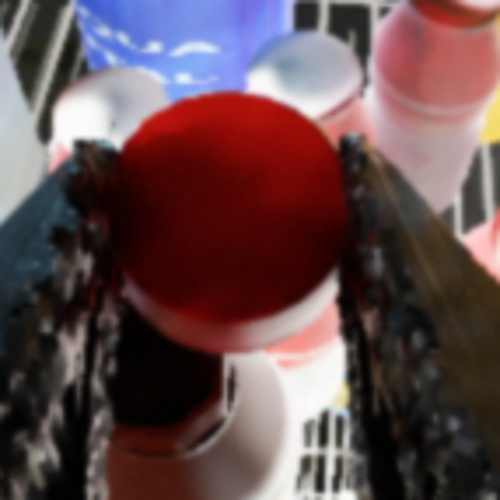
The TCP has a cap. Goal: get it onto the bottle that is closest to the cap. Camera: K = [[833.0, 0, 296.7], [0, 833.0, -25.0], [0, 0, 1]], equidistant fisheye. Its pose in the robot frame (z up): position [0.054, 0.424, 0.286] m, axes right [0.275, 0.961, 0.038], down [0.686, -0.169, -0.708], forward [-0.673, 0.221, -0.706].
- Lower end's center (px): (230, 238)
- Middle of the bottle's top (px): (148, 362)
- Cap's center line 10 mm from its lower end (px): (228, 215)
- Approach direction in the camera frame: [-0.04, 0.71, 0.71]
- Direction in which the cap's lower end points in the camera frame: [-0.05, 0.57, 0.82]
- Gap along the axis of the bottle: 26 mm
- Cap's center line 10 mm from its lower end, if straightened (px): (228, 201)
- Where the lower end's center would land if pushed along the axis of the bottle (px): (235, 312)
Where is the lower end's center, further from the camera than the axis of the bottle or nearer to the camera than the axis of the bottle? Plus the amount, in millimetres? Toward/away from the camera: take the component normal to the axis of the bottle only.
Further, 6 mm
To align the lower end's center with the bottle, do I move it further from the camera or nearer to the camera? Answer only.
Nearer
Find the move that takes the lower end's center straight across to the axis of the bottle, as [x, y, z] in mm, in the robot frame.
[5.2, -15.0, 0.0]
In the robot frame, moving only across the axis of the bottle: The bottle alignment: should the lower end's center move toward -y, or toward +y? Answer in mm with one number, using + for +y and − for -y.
-15
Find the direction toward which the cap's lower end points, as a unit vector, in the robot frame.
[-0.18, 0.04, -0.98]
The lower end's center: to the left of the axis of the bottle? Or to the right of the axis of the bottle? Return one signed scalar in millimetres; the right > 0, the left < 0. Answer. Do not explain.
15
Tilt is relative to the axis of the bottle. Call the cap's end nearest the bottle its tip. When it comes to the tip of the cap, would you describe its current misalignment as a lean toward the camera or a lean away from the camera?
Away
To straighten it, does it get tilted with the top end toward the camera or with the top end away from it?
Top away
